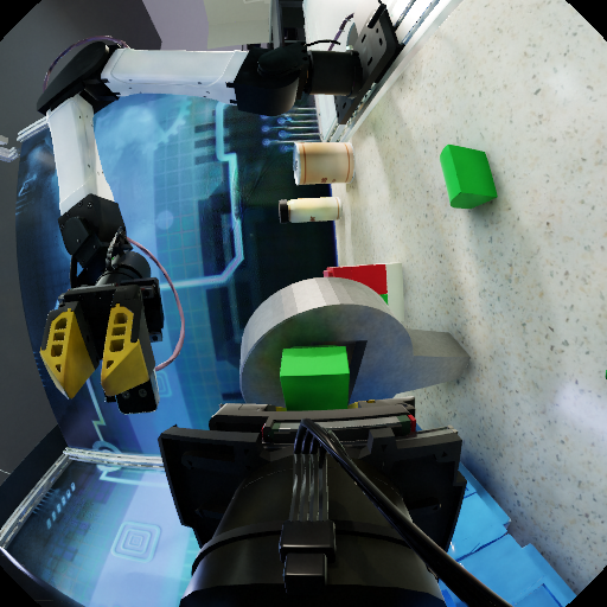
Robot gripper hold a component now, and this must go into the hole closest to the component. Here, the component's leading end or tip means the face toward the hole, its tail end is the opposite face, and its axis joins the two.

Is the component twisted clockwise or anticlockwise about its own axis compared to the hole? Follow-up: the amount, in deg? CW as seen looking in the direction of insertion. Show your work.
Across its leading end, its midline runs from x=294, y=383 to x=339, y=381
Matched to the hole, that would run from x=294, y=380 to x=339, y=384
So it's rolled about 10° anticlockwise
So: Anticlockwise, 10 deg
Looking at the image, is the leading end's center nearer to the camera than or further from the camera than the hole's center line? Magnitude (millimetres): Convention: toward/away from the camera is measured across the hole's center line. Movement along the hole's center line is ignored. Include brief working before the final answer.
Leading end at x=316, y=382, hole at x=331, y=382
Gap along the axis ≈ 3.0 mm
Pushed straight in, it lands at x=316, y=379
Its miss has a component of 7.5 px nearer to the camera
Scale that way ≈ 1.1 px/mm
Offset = 7.5 / 1.1 = 6.8 mm
So: Nearer, 6.8 mm
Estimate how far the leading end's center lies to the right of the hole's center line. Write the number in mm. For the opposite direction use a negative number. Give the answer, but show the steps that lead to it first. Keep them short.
Leading end at x=316, y=382, hole at x=331, y=382
Gap along the axis ≈ 3.0 mm
Pushed straight in, it lands at x=316, y=379
Its miss has a component of 13.6 px to the left
Scale that way ≈ 1.65 px/mm
Offset = 13.6 / 1.65 = 8.2 mm
So: -8.2
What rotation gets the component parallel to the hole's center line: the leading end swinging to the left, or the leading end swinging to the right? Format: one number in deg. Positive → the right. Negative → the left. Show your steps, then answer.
Leading end at x=316, y=382
10 mm back along its center line: x=317, y=395
If it were straight, that would be at x=320, y=394
The difference has a component of 3.0 px to the left
At about 1.77 px/mm, that's 3.0 / 1.77 = 1.7 mm
Its tail end leans asin(1.7 / 10) = 10° that way, so its leading end points to the right
So: -10
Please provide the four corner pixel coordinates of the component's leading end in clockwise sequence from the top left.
x=289, y=346, x=339, y=344, x=338, y=410, x=298, y=411
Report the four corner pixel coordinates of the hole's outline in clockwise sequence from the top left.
x=311, y=341, x=367, y=340, x=345, y=412, x=300, y=415
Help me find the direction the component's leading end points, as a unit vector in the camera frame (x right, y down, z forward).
[0.02, -0.53, 0.85]
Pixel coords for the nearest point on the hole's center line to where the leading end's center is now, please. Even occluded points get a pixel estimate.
x=332, y=386
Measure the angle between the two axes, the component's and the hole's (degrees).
10 deg
